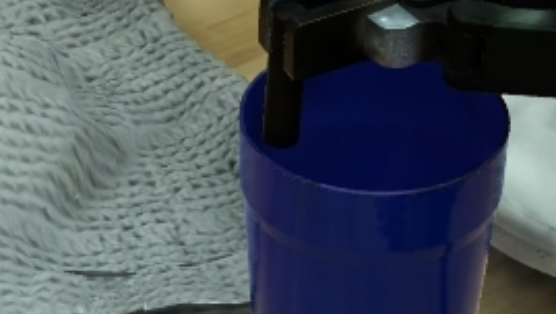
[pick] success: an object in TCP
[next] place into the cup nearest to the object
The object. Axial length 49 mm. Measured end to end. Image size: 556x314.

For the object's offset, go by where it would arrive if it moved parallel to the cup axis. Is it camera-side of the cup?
Yes.
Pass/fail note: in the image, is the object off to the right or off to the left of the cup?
Off to the left
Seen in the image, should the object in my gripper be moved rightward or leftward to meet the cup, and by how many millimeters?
Rightward, 30 mm
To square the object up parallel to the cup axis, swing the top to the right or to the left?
Left
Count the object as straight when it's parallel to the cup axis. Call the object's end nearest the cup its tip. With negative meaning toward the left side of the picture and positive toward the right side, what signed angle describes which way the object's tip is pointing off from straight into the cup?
-1.8°
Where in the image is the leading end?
(280, 137)
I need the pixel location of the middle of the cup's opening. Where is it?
(374, 115)
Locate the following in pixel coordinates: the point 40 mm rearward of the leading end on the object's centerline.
(288, 33)
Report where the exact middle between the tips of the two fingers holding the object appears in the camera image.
(276, 36)
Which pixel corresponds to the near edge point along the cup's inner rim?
(372, 191)
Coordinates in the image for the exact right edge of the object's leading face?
(299, 139)
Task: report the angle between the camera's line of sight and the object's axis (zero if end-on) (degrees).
55.1°
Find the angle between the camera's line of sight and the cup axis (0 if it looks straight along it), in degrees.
55.7°
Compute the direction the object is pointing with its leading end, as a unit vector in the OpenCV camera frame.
[-0.02, 0.79, 0.61]
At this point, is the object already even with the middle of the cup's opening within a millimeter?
Yes
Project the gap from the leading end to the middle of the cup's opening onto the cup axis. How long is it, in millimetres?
1 mm
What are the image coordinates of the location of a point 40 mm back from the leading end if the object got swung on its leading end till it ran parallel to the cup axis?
(284, 32)
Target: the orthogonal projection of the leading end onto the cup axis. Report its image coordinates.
(374, 113)
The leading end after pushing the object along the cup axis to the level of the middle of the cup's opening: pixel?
(280, 139)
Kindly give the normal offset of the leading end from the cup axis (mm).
34 mm
